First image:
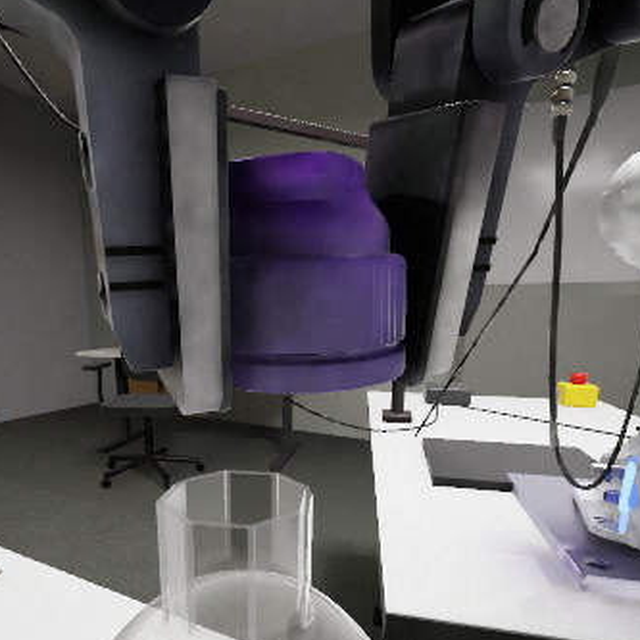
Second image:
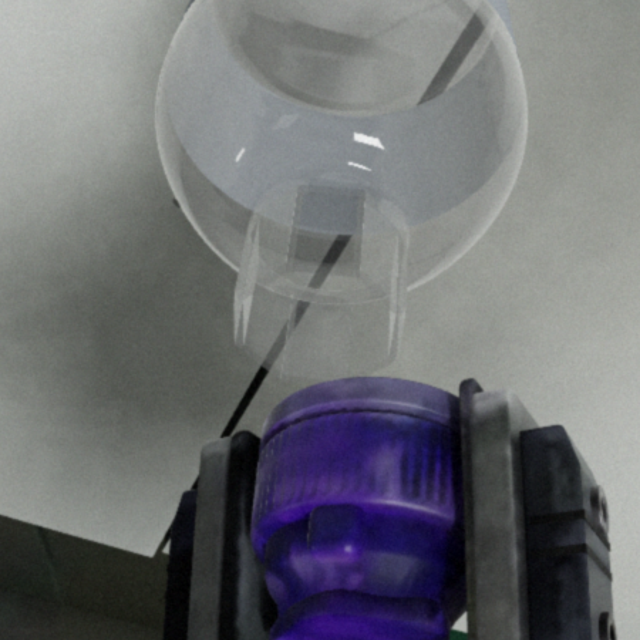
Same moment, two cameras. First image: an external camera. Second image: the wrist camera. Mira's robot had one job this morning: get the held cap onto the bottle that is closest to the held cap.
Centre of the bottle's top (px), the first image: [235, 494]
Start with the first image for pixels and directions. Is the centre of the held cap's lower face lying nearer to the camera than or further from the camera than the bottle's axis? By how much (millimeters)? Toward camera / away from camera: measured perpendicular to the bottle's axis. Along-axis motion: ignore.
0 mm
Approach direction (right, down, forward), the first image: [0.00, 0.97, 0.23]
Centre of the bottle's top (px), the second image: [316, 329]
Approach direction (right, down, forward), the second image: [0.08, -0.83, 0.55]
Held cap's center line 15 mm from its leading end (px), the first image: [298, 270]
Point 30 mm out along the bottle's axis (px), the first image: [234, 314]
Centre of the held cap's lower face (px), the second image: [382, 446]
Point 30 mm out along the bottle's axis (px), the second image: [298, 497]
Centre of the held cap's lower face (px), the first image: [299, 369]
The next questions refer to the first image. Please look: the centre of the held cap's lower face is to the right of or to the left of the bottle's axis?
Right
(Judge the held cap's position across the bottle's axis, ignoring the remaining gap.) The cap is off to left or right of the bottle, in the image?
Right
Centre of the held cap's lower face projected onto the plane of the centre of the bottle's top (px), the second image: [386, 330]
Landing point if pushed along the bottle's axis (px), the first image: [297, 495]
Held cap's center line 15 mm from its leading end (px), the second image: [373, 548]
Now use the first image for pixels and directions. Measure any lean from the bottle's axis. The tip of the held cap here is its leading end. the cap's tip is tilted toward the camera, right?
no
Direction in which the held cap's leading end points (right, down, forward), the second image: [0.11, -0.88, 0.46]
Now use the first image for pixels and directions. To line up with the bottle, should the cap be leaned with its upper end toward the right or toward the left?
Its upper end should be leaned toward the right.
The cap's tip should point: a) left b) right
a
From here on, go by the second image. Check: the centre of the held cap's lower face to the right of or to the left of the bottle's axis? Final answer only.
Right
